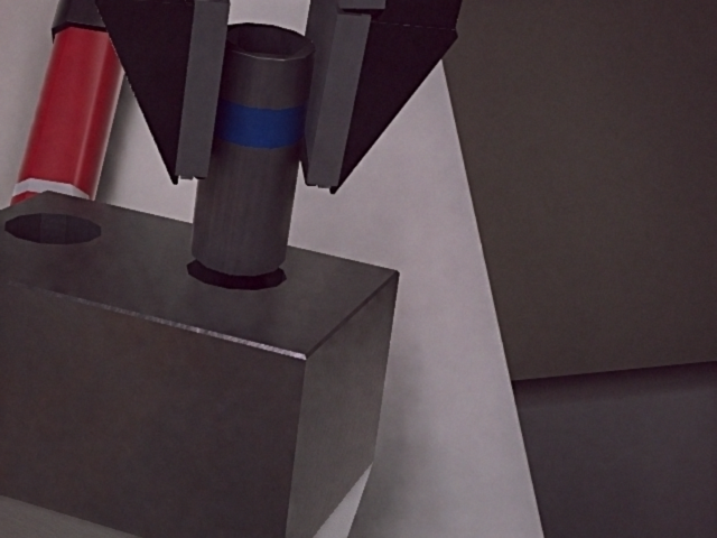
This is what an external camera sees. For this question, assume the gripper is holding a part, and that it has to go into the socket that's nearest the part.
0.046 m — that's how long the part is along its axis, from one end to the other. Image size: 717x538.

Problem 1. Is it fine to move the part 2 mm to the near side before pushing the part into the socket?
No. Tilt the part's back end 9° to the far side, pivoting on its leading end. Then make that move, and slide it straight in.
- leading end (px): [237, 253]
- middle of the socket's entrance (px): [236, 272]
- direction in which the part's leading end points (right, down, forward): [-0.15, 0.87, 0.47]
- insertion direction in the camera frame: [-0.12, 0.94, 0.33]
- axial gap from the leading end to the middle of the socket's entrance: 3 mm
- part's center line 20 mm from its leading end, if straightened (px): [246, 158]
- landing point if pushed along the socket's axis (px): [236, 267]
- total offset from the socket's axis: 2 mm
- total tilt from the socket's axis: 9°
